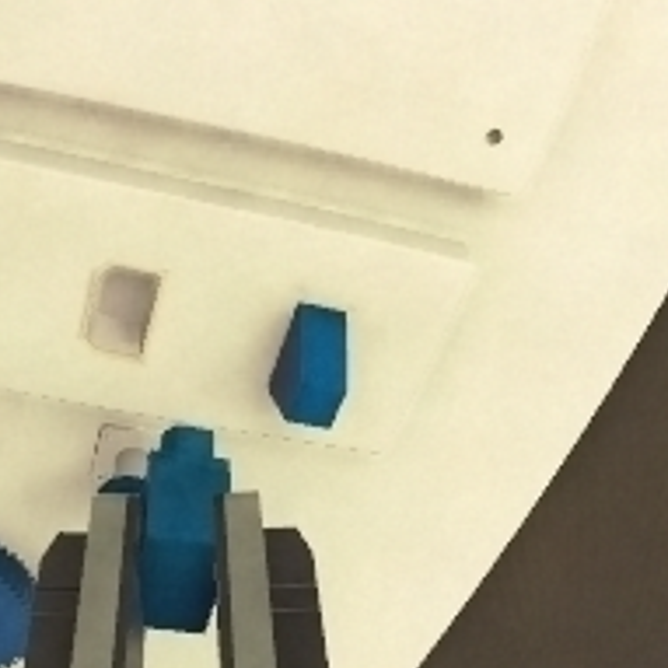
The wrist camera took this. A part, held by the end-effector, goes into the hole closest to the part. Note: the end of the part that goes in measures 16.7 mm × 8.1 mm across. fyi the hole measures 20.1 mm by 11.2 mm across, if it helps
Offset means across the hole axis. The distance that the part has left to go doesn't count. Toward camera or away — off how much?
4.8 mm away from the camera.
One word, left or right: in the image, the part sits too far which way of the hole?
right
